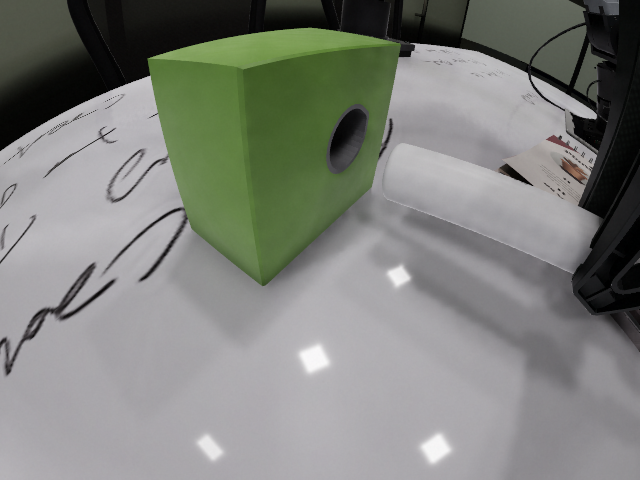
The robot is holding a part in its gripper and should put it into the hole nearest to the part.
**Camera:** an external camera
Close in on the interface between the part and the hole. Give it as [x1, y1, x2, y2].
[250, 50, 590, 390]
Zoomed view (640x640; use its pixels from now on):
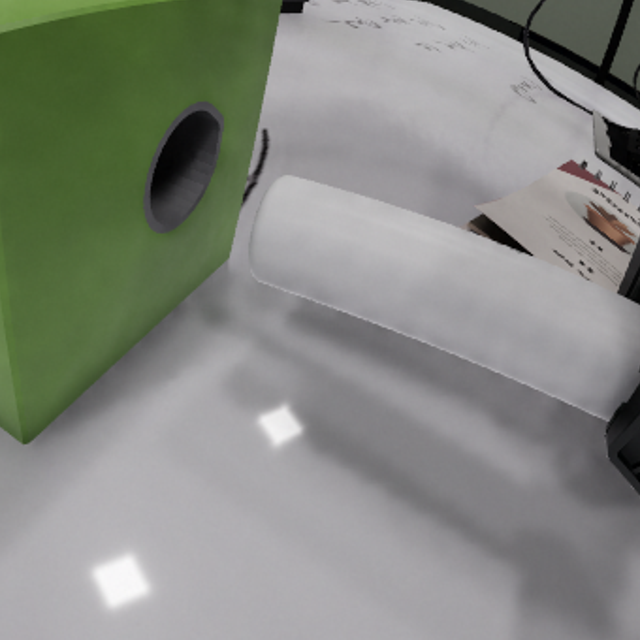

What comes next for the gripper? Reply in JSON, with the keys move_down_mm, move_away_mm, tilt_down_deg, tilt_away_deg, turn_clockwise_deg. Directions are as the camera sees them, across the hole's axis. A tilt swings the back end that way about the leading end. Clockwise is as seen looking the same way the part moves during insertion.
{"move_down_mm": -3.4, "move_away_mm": -9.7, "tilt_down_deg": 8, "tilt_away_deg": 2, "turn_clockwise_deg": 0}
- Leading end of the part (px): [266, 226]
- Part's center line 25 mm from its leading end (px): [425, 279]
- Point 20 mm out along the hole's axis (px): [316, 222]
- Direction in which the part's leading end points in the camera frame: [-0.83, -0.36, 0.44]
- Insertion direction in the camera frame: [-0.80, -0.48, 0.36]
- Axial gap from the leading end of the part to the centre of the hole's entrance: 11.5 mm
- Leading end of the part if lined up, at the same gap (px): [259, 196]
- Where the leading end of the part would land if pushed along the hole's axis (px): [202, 197]
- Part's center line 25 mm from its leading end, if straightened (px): [415, 302]
